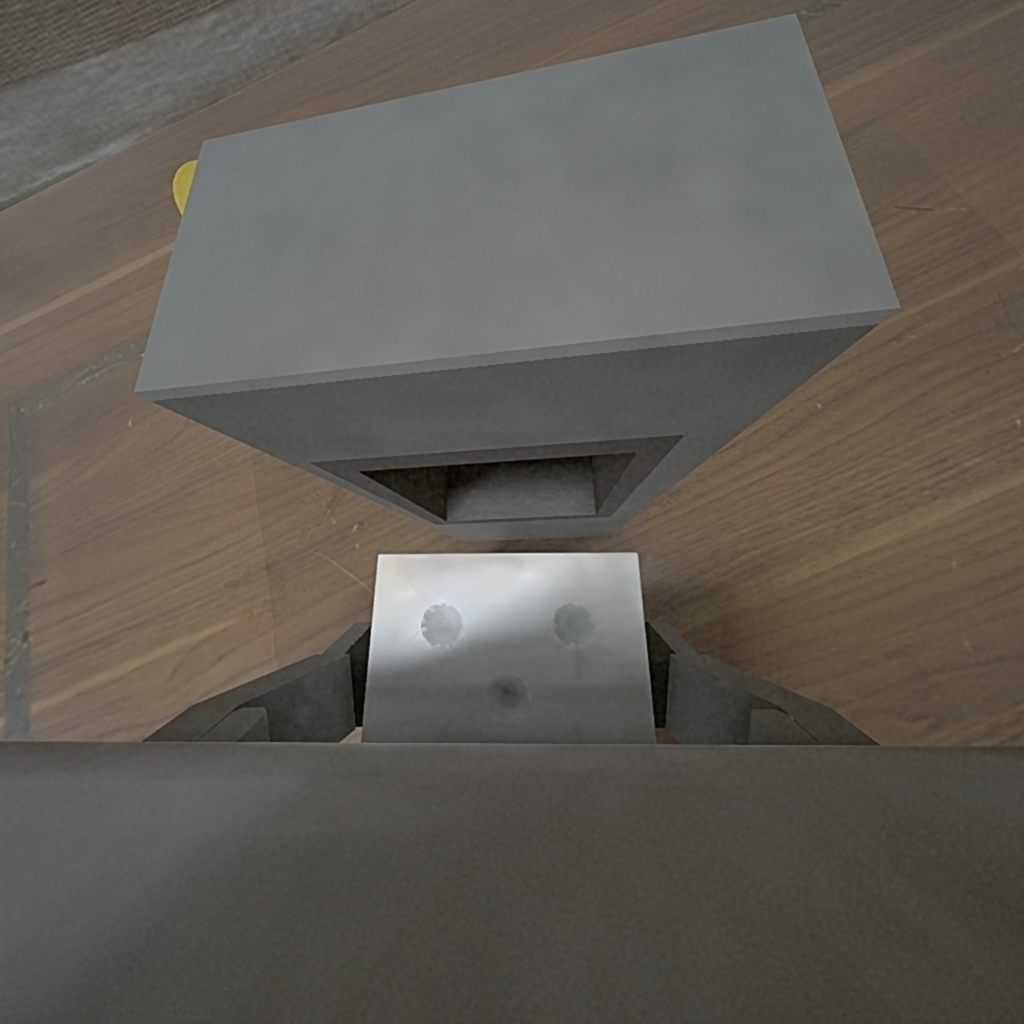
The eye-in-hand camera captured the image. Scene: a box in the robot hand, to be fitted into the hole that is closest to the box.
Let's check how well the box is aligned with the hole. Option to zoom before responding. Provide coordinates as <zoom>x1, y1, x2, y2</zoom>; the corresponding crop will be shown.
<zoom>220, 350, 820, 950</zoom>
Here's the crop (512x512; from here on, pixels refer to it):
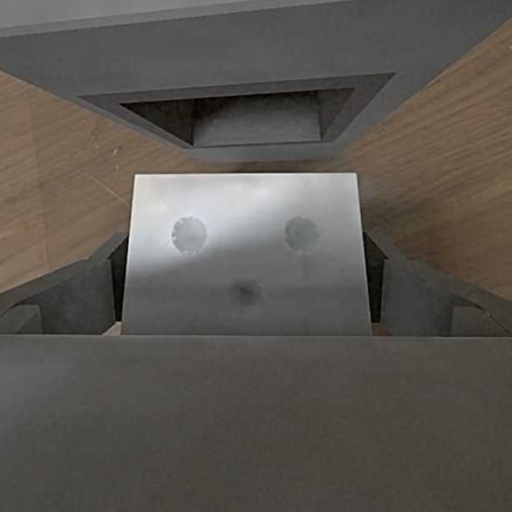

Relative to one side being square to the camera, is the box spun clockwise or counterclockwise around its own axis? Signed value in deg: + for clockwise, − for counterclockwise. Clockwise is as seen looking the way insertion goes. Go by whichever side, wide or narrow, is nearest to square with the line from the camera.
-1

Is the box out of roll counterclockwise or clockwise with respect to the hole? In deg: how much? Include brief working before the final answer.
Across its leading end, its midline runs from [168, 181] to [326, 180]
Matched to the hole, that would run from [171, 181] to [328, 179]
So it's rolled about 6° clockwise
Answer: 6 degrees clockwise

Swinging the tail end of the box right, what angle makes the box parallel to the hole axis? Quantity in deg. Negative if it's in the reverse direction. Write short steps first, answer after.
Leading end at [247, 180]
30 mm back along its center line: [247, 278]
If it were straight, that would be at [249, 278]
The difference has a component of 1.7 px left
At about 3.23 px/mm, that's 1.7 / 3.23 = 0.5 mm
Its tail end leans asin(0.5 / 30) = 1° that way, so its leading end points right
Answer: 1

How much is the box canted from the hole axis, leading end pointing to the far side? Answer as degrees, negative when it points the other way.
0

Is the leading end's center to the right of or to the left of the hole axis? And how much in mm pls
0.1 mm left
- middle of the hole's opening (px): [246, 126]
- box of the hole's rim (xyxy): [117, 87, 355, 146]
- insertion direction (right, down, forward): [-0.02, -0.98, 0.22]
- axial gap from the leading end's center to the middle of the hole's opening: 18.7 mm
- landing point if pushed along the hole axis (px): [246, 126]
